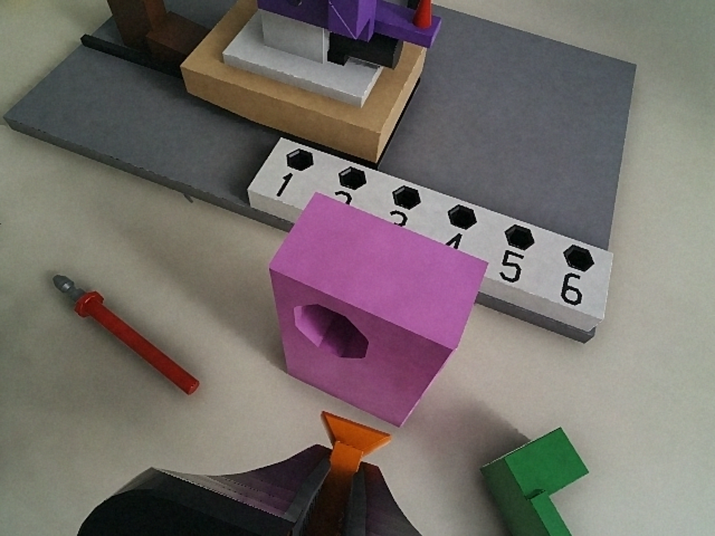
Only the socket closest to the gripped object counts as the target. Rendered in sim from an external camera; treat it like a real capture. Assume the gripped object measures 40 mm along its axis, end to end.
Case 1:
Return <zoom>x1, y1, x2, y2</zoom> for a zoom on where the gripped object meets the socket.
<zoom>200, 216, 520, 536</zoom>
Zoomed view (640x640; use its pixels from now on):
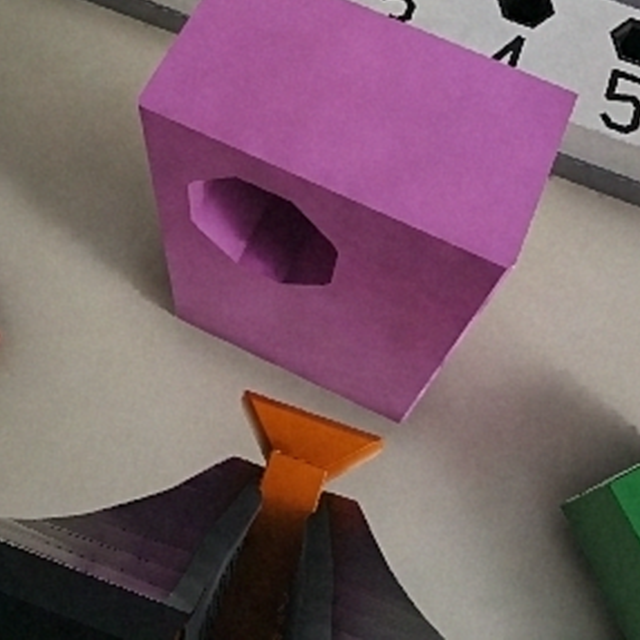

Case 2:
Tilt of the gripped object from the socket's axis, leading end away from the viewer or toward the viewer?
toward

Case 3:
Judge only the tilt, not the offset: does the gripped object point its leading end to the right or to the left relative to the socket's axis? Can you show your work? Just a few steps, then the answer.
Leading end at [312, 419]
20 mm back along its center line: [261, 579]
If it were straight, that would be at [244, 571]
The difference has a component of 19.3 px to the right
At about 8.24 px/mm, that's 19.3 / 8.24 = 2.3 mm
Its tail end leans asin(2.3 / 20) = 7° that way, so its leading end points to the left
Answer: left
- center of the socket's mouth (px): [261, 235]
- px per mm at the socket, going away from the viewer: 2.4
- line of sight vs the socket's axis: 70°
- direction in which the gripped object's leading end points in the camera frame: [0.32, -0.86, 0.41]

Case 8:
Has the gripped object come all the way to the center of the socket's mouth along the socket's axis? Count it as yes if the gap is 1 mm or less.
no
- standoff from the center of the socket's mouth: 19.8 mm
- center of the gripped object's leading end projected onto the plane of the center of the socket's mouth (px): [371, 288]
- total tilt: 8°
